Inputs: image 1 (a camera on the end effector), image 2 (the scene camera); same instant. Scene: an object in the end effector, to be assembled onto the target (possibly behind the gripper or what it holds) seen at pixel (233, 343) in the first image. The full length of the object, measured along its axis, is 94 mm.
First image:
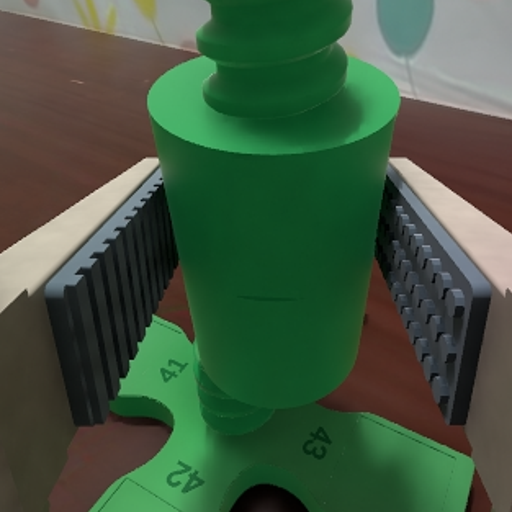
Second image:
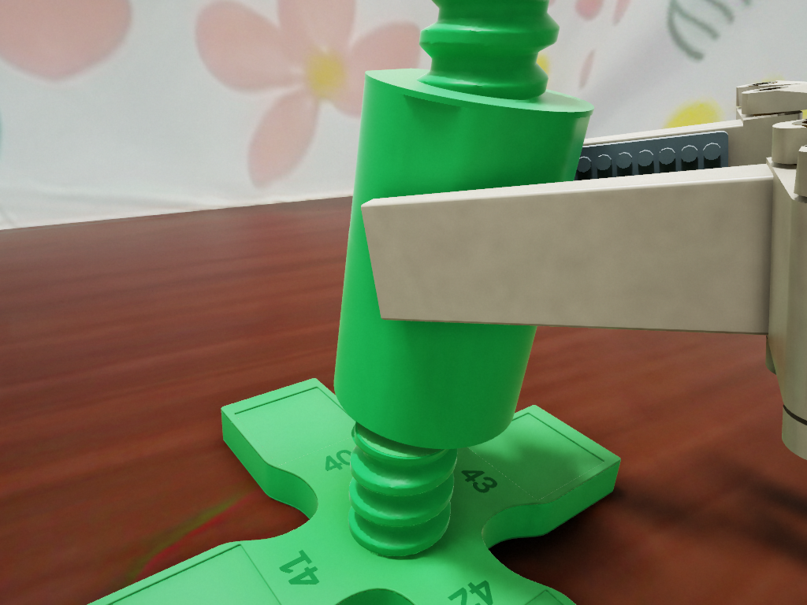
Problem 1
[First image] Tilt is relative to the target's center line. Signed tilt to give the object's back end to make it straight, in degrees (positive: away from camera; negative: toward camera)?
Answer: +5°

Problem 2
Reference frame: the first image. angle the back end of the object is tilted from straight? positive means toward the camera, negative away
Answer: +5°

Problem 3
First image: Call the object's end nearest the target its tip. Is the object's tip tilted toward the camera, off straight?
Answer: No.

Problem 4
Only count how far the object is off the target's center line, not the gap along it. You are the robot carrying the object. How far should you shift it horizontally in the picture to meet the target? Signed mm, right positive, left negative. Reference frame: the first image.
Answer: -12 mm

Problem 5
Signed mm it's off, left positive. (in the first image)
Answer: -12 mm
